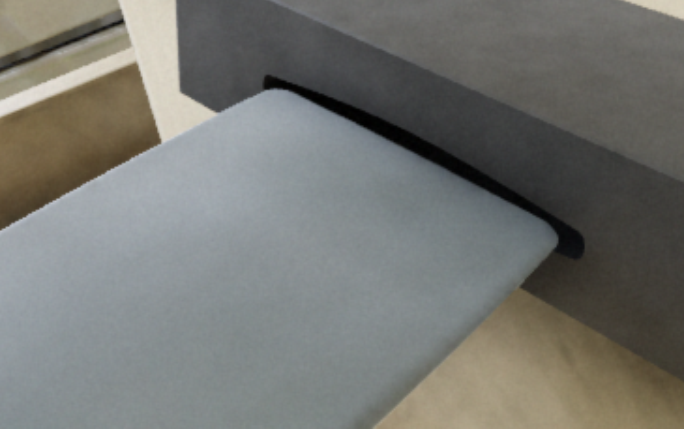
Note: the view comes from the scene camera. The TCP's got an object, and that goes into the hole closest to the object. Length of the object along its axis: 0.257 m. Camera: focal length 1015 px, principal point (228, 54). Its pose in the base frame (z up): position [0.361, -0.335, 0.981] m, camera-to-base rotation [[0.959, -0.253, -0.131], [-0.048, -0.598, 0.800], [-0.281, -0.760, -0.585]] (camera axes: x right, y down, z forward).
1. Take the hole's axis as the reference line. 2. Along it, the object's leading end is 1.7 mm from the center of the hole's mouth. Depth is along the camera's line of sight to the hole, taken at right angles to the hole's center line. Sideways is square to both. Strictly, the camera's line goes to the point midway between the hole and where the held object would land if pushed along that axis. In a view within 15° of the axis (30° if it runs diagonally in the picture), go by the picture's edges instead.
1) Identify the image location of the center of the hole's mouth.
(402, 155)

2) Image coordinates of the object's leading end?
(405, 148)

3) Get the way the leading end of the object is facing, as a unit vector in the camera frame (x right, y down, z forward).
[0.74, -0.41, 0.54]

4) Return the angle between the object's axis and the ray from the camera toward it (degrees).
52 deg

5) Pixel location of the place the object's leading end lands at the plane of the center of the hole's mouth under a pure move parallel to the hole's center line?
(412, 144)

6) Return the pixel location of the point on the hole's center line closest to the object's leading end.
(395, 159)

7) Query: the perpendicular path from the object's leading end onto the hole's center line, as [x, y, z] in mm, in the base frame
[-1.8, 0.9, -2.5]

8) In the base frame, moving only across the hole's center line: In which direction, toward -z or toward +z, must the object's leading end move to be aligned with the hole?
-z

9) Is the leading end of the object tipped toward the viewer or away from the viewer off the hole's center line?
Toward

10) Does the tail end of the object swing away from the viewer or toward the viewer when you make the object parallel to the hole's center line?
Toward

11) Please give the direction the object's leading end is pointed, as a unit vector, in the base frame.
[0.74, 0.64, -0.21]

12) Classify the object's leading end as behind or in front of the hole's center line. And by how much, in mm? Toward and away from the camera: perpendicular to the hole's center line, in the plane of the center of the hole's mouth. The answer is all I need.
In front, 3.1 mm

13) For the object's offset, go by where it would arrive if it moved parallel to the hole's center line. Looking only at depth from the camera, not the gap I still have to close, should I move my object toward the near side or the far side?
Toward the far side.

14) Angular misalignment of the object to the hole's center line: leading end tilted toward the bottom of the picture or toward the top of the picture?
Up

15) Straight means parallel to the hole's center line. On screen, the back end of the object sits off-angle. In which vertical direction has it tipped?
Down

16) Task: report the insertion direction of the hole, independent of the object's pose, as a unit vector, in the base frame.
[0.72, 0.63, -0.30]

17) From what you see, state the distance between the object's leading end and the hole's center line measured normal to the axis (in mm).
3.2 mm
